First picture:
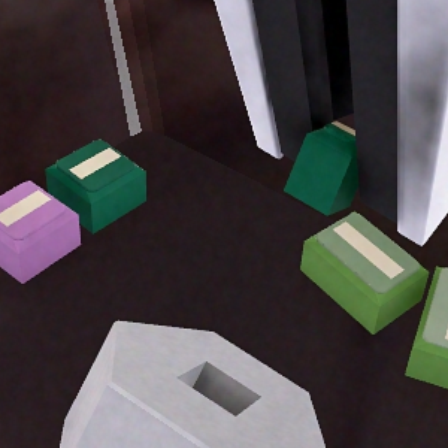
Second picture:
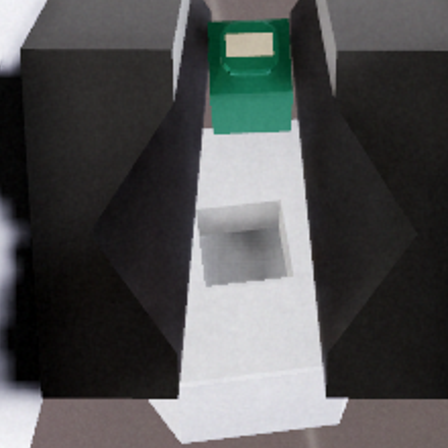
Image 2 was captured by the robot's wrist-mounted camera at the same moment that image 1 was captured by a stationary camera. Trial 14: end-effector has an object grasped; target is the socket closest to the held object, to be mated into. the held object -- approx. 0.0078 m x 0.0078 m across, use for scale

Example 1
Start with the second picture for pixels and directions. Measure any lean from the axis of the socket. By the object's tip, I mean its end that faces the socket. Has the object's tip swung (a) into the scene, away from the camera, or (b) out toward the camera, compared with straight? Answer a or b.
a
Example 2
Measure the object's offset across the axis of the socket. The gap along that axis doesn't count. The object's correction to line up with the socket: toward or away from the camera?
Away
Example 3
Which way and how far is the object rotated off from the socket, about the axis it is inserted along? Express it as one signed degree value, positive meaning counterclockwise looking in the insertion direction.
-5°
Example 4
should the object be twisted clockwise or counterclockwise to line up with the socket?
counterclockwise
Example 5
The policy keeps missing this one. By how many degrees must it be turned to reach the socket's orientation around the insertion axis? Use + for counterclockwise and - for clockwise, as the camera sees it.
5°
